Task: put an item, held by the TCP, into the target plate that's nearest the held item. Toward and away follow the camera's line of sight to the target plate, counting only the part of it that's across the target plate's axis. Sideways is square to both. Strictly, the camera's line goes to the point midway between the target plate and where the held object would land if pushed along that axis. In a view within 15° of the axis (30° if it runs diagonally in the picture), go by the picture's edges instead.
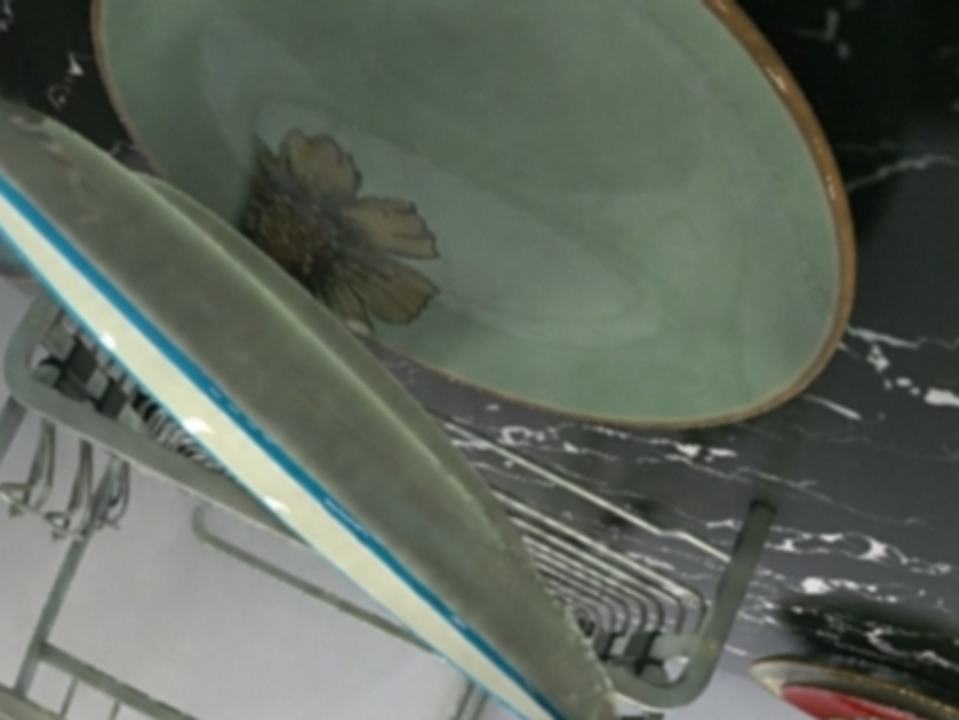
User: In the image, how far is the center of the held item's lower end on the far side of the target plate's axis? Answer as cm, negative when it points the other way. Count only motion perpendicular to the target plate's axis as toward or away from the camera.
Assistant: 0.85
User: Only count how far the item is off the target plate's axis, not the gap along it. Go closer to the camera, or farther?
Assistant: Closer.
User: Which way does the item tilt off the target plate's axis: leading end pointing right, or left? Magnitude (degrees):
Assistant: right, 14°
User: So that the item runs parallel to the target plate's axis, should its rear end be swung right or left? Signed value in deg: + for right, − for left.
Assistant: 14
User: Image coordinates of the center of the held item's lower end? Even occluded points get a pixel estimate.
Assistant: (313, 396)
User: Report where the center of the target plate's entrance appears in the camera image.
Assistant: (422, 208)
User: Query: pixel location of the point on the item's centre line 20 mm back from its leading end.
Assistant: (253, 462)
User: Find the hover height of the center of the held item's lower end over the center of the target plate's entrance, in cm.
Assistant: 5.06 cm
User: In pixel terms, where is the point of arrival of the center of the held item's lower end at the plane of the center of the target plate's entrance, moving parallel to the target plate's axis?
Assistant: (418, 226)
